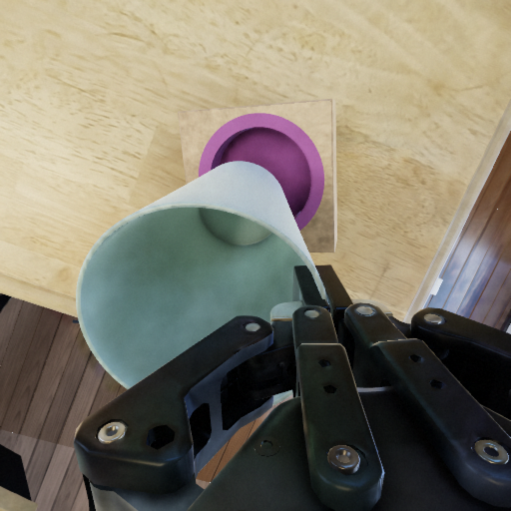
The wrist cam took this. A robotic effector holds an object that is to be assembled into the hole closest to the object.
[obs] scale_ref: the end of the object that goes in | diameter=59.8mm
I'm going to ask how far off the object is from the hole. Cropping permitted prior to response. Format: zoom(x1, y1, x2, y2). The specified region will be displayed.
zoom(30, 70, 340, 380)
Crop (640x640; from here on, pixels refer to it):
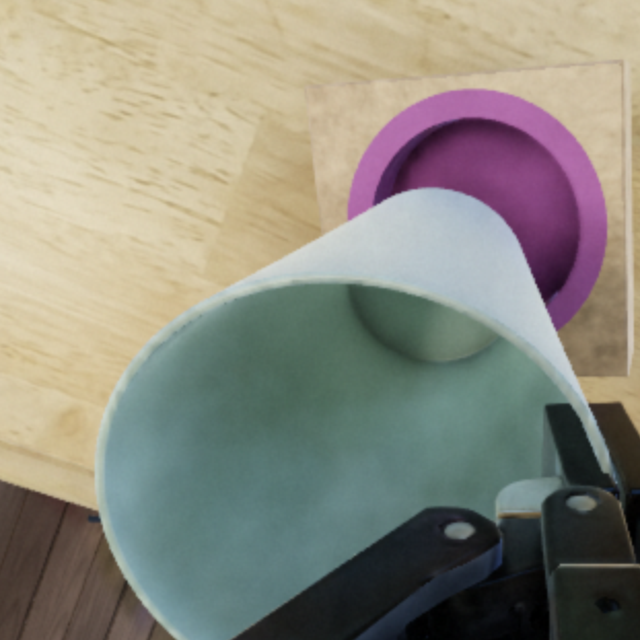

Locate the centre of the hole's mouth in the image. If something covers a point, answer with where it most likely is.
(472, 229)

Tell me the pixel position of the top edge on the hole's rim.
(473, 117)

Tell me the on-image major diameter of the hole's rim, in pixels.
216 px

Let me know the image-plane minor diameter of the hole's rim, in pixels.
206 px

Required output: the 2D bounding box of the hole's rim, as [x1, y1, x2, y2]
[372, 118, 579, 332]

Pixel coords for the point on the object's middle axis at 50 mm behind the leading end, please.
(413, 343)

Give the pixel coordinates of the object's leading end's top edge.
(432, 186)

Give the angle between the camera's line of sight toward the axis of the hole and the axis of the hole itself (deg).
15°

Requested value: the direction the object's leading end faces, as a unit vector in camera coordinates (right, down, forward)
[0.08, -0.43, 0.90]

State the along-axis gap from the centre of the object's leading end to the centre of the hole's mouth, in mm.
6.7 mm

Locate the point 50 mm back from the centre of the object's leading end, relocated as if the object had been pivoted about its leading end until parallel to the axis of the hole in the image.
(382, 318)

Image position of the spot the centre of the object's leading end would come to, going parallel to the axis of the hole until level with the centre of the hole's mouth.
(440, 274)

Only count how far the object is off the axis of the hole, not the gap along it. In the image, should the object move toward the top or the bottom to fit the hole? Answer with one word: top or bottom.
top

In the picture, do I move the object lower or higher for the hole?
Move it higher in the picture.

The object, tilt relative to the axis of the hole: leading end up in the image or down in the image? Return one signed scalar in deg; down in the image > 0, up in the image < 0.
-7

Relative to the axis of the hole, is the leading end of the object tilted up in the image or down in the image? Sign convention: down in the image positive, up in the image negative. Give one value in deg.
-7

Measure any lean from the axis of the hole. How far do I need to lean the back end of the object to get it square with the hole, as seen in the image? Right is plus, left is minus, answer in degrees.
-9°

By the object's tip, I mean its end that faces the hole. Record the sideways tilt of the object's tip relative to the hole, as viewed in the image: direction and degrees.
Left, 9°
